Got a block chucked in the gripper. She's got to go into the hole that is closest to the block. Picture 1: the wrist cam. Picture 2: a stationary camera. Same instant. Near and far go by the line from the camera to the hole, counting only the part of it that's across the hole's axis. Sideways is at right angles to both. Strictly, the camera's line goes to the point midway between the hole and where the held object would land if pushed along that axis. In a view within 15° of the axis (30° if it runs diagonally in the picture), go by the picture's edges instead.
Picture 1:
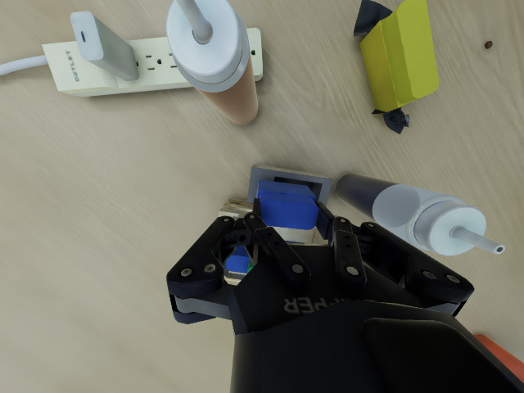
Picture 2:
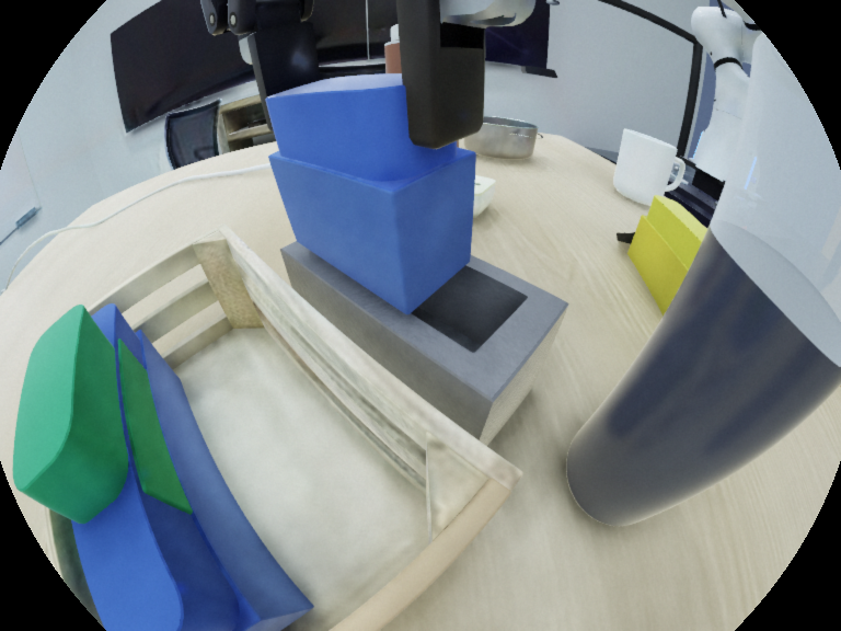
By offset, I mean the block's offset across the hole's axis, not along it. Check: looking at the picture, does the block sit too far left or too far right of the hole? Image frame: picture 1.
Too far left
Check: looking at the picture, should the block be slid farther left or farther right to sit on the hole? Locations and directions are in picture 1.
Farther right
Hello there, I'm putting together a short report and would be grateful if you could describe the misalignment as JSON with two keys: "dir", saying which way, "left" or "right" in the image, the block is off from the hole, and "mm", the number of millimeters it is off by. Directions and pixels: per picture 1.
{"dir": "left", "mm": 19}
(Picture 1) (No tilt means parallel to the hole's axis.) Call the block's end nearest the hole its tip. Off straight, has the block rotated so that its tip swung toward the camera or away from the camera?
Toward the camera
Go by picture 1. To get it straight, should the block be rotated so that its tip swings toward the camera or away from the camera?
Away from the camera
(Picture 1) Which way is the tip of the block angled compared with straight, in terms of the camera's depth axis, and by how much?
Toward the camera, 7°
